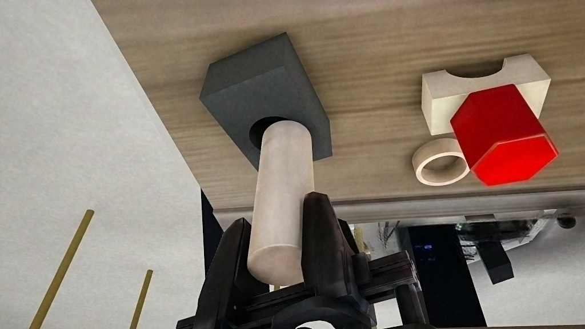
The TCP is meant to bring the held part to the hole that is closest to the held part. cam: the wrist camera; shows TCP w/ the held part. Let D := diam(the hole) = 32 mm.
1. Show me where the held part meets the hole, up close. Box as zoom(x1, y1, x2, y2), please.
zoom(150, 19, 460, 329)
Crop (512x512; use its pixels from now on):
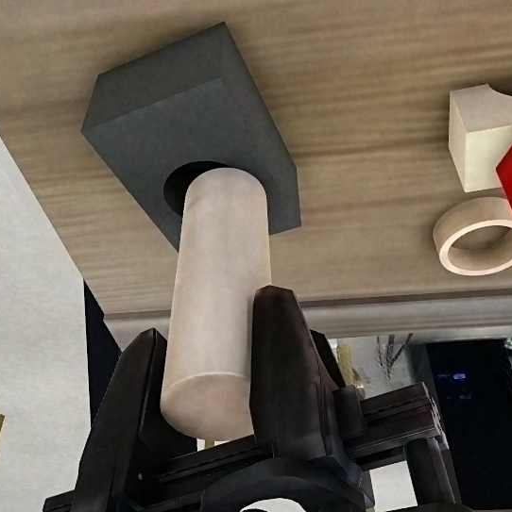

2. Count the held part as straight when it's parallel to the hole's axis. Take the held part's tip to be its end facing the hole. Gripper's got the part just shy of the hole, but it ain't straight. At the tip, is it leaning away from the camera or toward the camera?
Away

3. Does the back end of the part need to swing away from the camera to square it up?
Yes

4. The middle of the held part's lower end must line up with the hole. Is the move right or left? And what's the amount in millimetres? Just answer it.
Left, 7 mm

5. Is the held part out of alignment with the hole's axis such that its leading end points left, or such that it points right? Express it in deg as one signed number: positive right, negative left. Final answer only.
0.6

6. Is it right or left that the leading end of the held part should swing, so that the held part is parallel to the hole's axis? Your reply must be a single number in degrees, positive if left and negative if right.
0.6
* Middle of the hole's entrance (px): [206, 193]
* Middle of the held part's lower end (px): [225, 200]
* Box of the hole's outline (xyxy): [163, 161, 249, 222]
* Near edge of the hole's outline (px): [207, 160]
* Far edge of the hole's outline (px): [205, 223]
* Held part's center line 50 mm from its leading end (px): [221, 298]
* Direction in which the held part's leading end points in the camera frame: [0.02, -0.64, 0.77]
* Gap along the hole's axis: 3 mm
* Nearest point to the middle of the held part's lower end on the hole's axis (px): [206, 199]
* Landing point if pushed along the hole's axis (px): [226, 194]
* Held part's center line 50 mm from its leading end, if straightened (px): [221, 314]
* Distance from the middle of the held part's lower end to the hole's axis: 7 mm
